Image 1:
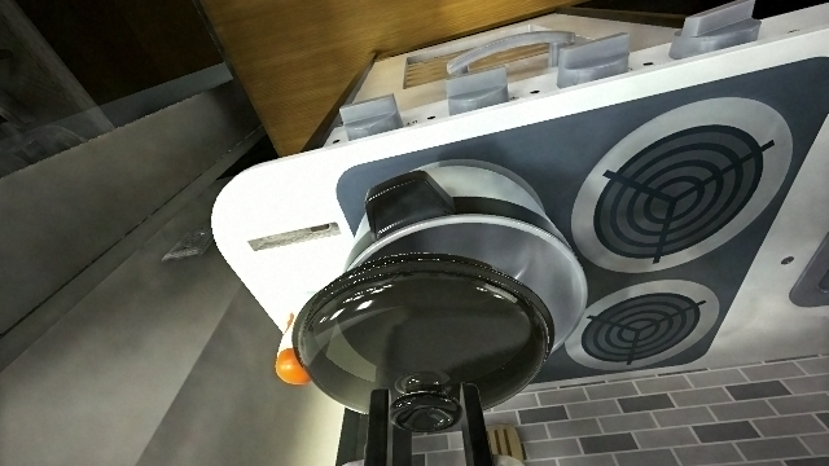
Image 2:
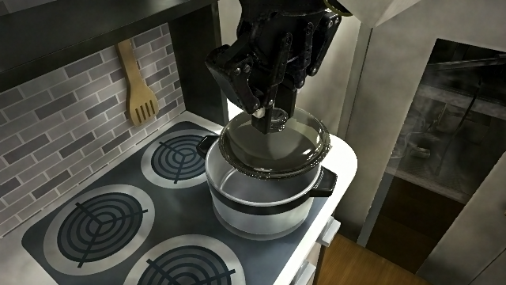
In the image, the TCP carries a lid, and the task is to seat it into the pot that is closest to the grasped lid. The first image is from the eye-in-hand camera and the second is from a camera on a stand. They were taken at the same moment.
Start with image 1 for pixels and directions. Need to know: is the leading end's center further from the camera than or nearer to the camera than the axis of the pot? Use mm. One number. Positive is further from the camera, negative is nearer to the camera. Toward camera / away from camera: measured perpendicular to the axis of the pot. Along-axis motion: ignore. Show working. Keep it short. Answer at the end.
Image 1: leading end at (422, 335), pot at (459, 319)
Image 2: leading end at (273, 143), pot at (262, 158)
Let g be the gap along the axis, d the offset away from image 1's camera, and s the offset to the right in image 1
s ≈ -19.1 mm
In image 1 it looks 5.4 mm out along the axis: 0.79 g + 0.62 d + 0.04 s = 5.4
In image 2 it looks 12.5 mm across the axis (right is positive): -0.75 d - 0.67 s = 12.5
Solving: g = 7.5 mm, d = 0.4 mm
So: 0.4

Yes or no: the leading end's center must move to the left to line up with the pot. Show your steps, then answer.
Leading end at (422, 335), pot at (459, 319)
Gap along the axis ≈ 7.7 mm
Pushed straight in, it lands at (422, 322)
Its miss has a component of 37.6 px to the left
Scale that way ≈ 1.97 px/mm
Offset = 37.6 / 1.97 = 19.1 mm
So: no

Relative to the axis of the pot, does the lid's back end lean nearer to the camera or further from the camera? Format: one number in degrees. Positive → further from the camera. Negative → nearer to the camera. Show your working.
If it were straight, the lid would be seen about 54° from end-on
It's seen about 56° from end-on
Its back end leans 56 - 54 = 2° further from the camera, so its leading end points nearer to the camera
So: 2

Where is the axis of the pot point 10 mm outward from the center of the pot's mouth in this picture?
(462, 336)

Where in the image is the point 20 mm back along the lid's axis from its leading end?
(424, 375)

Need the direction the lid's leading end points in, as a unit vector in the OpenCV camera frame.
[-0.01, -0.62, 0.78]

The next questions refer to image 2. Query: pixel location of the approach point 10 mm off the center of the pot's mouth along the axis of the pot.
(262, 151)

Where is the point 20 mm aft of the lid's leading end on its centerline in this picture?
(273, 129)

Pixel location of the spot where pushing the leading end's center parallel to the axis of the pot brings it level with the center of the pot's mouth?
(273, 149)

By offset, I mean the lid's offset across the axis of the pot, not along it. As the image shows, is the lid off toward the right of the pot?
Yes

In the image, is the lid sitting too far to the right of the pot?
Yes

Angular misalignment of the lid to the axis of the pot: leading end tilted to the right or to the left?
right

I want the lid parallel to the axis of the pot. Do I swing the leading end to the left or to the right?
left
